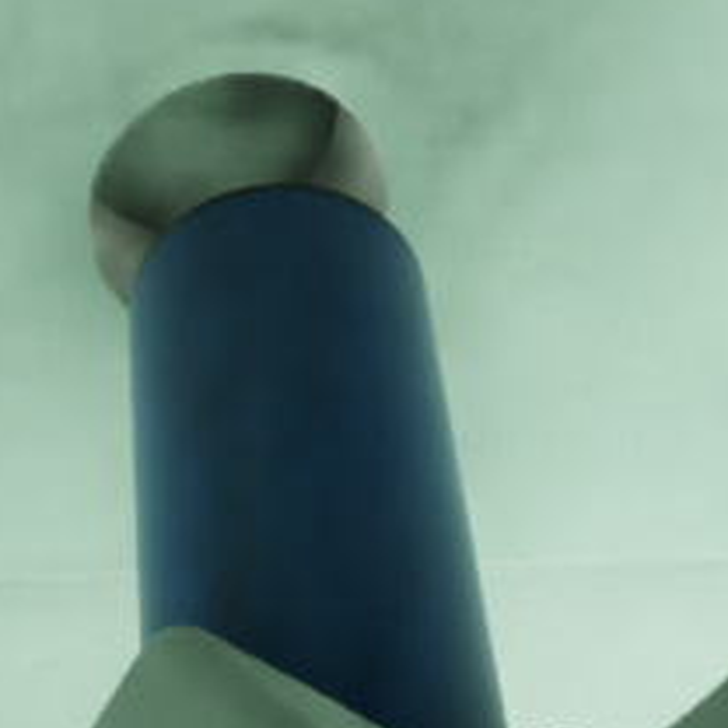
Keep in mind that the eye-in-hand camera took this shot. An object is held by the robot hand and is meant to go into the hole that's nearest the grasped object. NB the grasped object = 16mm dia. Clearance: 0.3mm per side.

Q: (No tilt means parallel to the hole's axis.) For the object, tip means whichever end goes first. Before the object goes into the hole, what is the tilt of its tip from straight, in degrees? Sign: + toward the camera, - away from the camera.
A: +2.0°
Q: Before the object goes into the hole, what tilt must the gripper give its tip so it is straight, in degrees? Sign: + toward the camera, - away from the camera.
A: -2.0°
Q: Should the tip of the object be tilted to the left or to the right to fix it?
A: The tip should be tilted to the left.
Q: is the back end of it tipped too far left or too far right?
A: left
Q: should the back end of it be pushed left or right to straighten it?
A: right
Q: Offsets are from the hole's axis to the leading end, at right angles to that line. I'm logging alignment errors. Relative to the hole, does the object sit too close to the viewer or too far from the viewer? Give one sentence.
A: It sits too far from the viewer.
